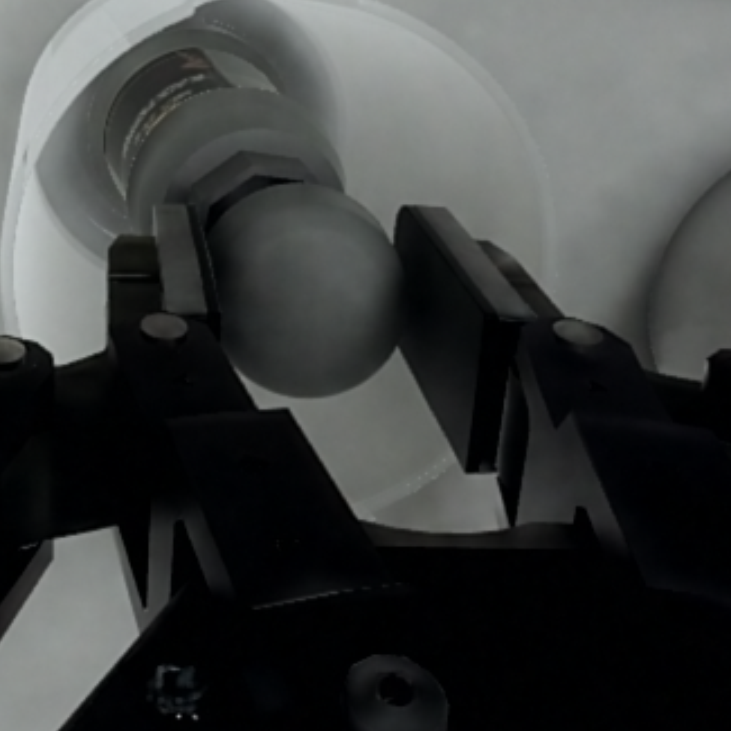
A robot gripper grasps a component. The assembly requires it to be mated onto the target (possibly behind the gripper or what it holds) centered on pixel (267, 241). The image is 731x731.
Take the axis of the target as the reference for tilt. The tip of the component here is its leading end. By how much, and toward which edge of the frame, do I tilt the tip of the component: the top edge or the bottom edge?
7° toward the top edge
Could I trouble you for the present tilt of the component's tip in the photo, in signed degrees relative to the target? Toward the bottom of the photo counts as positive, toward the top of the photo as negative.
+7°
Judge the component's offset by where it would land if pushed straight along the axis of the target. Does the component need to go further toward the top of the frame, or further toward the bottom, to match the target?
Further toward the top
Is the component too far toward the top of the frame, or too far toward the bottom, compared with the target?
Too far toward the bottom
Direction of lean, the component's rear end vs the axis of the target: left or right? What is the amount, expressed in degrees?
Left, 5°
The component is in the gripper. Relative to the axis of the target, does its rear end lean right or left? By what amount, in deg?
Left, 5°
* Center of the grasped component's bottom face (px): x=296, y=284
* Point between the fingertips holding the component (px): x=291, y=266
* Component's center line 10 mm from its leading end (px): x=310, y=303
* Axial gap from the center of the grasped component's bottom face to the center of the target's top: 5.1 mm
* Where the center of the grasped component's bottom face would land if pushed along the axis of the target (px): x=287, y=271
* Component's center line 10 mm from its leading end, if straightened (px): x=316, y=312
